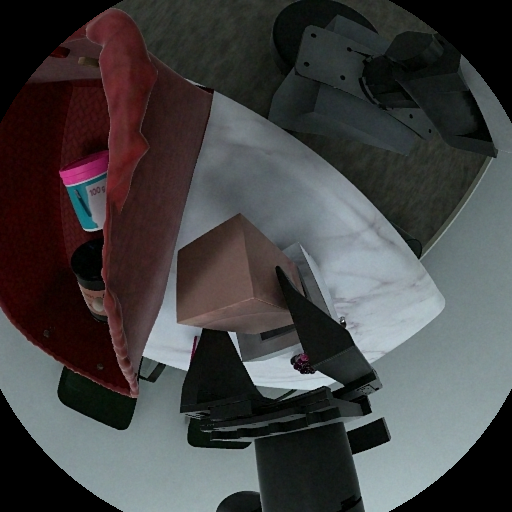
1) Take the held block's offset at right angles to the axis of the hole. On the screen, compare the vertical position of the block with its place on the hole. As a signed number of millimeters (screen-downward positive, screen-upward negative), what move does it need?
+3 mm
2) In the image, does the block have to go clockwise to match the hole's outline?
No.
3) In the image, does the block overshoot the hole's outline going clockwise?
Yes.
